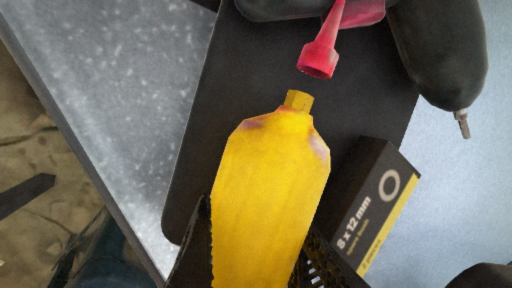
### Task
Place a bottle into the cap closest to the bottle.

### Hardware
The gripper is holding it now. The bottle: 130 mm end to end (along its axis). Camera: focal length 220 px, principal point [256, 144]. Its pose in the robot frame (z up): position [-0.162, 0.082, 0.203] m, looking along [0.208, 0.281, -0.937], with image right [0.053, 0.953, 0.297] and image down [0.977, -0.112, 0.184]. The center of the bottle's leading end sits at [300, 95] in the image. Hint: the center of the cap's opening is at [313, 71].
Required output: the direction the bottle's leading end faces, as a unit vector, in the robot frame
[-0.91, 0.41, -0.05]
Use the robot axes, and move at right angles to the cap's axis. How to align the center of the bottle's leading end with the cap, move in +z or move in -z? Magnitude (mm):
0.9 mm -z
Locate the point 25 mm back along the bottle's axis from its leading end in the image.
[285, 138]
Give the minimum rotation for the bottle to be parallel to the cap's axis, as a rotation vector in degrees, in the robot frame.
[3, 7, 0]
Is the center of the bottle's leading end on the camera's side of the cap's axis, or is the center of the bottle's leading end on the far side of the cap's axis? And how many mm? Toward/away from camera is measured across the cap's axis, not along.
Can't tell exactly from this view: somewhere between 10.0 mm to the camera's side and 0.0 mm. I'd look again from closer, or from another side.
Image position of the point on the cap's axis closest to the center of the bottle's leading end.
[303, 96]
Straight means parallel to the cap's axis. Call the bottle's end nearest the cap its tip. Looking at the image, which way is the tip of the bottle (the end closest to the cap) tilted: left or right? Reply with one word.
left
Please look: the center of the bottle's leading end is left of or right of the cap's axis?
Left
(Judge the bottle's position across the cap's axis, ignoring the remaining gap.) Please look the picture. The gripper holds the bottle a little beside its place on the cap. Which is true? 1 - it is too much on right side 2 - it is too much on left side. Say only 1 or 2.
2
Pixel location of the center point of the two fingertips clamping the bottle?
[252, 208]
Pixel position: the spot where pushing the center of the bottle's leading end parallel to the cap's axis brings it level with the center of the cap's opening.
[311, 70]
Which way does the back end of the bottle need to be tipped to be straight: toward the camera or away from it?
The back end needs to be tipped away from the camera.
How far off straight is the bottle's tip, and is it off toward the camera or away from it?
7°, away from the camera
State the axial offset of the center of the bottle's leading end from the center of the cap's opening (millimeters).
14.0
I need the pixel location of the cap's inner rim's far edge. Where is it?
[312, 75]
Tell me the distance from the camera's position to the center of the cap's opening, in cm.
12.9 cm
